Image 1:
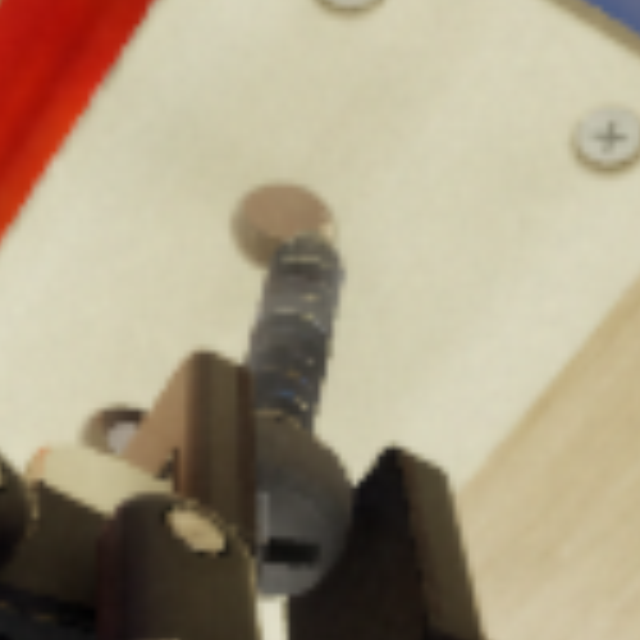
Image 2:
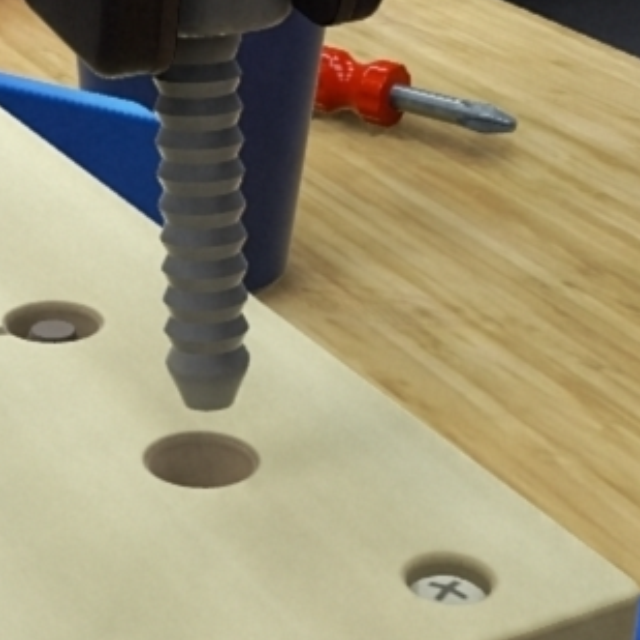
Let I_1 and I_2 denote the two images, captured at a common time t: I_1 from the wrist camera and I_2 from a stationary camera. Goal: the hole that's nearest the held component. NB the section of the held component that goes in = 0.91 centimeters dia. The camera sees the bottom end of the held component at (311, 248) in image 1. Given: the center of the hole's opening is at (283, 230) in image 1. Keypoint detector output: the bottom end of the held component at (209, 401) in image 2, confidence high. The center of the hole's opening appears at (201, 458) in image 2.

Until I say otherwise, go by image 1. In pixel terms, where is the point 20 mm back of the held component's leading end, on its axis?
(287, 353)
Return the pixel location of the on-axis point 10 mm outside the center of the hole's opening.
(276, 270)
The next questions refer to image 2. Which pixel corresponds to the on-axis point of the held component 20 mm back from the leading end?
(202, 222)
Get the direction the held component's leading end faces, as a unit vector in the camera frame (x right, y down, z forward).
[0.02, 0.96, 0.29]
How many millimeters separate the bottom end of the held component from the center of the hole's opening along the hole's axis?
9.8 mm
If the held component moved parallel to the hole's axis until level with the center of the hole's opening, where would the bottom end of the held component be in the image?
(206, 481)
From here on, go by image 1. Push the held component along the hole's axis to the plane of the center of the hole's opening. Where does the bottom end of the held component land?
(317, 210)
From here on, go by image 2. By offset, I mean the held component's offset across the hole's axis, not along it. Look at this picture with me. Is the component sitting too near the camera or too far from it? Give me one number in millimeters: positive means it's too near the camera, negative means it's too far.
+5.2 mm
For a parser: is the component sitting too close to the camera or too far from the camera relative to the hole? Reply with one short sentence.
It is too close to the camera.
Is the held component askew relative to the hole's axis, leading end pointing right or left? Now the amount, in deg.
4° right
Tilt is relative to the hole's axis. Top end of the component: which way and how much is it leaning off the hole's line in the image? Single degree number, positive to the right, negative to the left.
-4°
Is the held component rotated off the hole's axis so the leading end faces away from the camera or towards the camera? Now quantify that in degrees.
6° towards
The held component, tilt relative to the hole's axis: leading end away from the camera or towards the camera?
Towards
